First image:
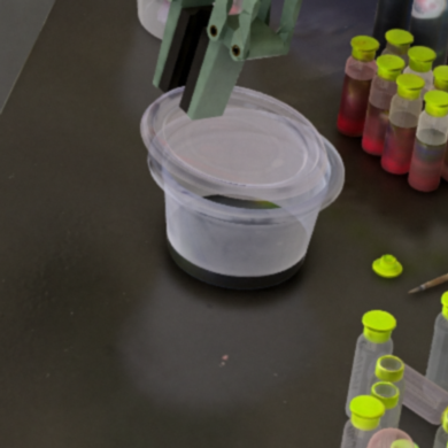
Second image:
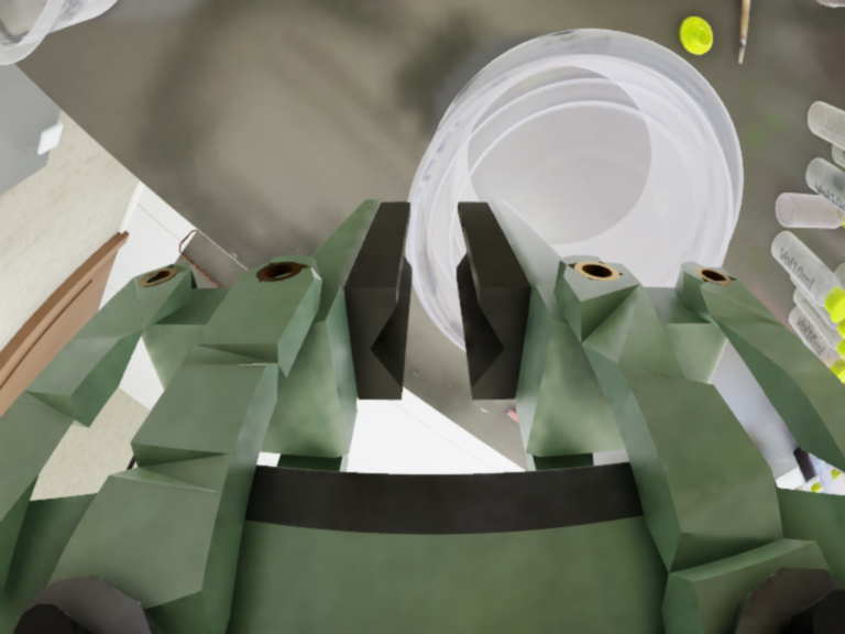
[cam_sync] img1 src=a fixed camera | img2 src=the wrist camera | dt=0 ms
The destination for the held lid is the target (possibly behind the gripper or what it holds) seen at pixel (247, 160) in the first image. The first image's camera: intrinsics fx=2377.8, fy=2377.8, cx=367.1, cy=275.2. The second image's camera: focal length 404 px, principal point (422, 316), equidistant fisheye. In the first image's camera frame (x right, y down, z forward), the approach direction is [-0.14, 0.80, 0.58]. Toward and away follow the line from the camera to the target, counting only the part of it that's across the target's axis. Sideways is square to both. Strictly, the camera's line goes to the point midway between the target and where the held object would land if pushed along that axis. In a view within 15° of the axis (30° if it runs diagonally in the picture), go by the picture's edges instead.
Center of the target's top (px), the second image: (600, 211)
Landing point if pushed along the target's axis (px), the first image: (232, 157)
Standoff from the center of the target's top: 8.4 mm
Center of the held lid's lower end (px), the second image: (586, 239)
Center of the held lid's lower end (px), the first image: (234, 144)

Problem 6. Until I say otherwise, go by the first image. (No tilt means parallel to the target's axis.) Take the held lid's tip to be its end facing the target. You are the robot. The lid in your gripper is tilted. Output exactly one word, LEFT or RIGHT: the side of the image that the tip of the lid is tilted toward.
LEFT

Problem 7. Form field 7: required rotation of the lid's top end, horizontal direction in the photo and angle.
Left, 6°
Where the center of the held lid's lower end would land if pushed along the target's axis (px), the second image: (579, 226)
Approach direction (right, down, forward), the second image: [0.08, -0.64, 0.77]
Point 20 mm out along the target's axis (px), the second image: (622, 245)
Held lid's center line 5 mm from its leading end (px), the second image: (592, 247)

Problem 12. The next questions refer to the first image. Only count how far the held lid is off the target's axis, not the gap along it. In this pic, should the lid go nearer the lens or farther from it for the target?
Nearer

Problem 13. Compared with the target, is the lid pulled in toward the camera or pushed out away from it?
Pushed out
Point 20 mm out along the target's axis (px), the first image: (251, 128)
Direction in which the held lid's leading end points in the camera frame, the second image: [0.00, -0.58, 0.82]
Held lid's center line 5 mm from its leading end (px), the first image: (236, 136)

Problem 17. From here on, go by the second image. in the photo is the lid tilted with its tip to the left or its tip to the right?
left

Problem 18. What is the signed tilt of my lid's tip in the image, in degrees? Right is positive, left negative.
-6°

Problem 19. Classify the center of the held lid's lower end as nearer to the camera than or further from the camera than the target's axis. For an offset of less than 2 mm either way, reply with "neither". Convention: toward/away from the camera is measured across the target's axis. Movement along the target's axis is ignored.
neither
